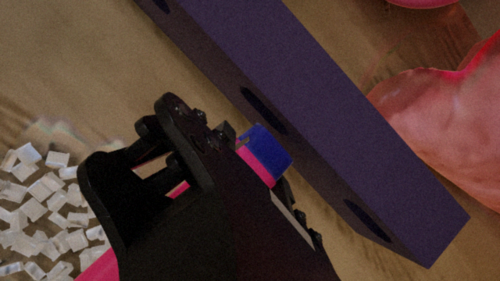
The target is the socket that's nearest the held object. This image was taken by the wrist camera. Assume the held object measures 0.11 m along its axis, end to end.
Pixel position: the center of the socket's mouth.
(263, 111)
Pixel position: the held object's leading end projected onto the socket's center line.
(253, 121)
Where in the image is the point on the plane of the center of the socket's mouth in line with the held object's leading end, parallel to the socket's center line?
(285, 132)
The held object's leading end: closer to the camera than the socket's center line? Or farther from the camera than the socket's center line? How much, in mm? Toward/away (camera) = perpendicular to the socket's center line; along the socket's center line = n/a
farther, 0.2 mm
